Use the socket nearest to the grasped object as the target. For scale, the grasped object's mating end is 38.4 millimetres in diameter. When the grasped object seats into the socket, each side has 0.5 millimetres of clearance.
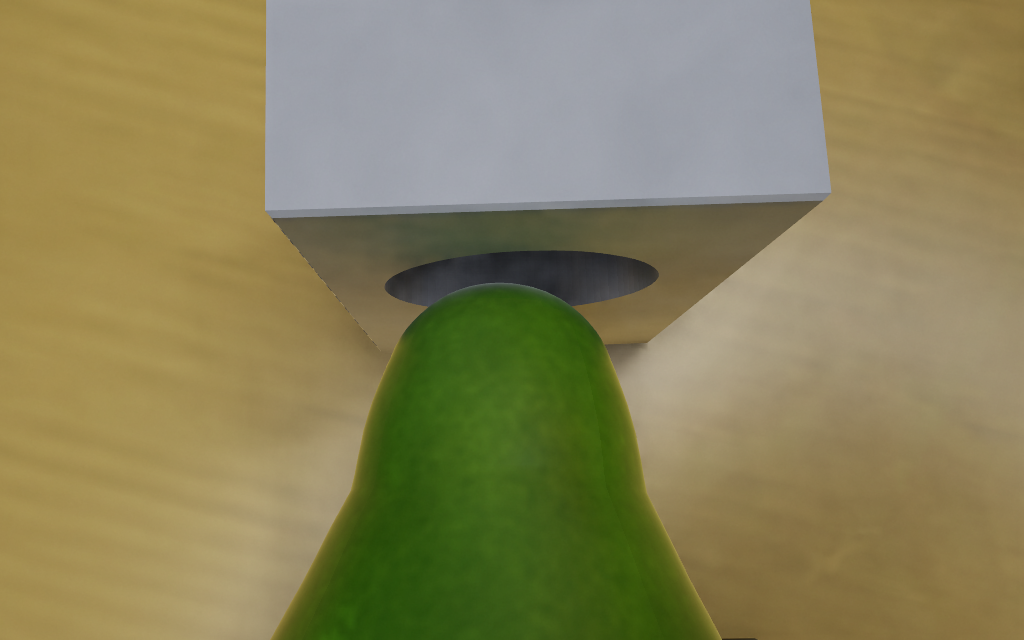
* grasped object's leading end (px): (501, 291)
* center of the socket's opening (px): (521, 285)
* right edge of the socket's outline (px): (657, 279)
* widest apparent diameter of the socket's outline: 274 px
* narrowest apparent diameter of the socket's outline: 59 px
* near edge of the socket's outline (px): (521, 250)
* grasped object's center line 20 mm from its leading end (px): (499, 437)
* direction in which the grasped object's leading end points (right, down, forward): [0.01, -0.97, 0.26]
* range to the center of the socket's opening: 12.7 cm
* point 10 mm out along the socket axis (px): (524, 353)
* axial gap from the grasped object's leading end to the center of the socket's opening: 2.3 mm
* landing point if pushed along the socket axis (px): (500, 275)
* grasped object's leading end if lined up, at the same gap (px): (522, 300)
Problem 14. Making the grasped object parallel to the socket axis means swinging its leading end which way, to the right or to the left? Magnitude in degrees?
left, 3 degrees
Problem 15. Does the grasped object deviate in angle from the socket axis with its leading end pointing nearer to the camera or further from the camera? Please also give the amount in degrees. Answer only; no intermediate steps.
further, 5 degrees
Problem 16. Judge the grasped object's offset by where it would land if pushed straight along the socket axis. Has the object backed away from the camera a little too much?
No
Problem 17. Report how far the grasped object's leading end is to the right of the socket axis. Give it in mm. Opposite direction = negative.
-2.9
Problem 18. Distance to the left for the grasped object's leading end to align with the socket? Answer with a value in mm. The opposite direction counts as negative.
-2.9
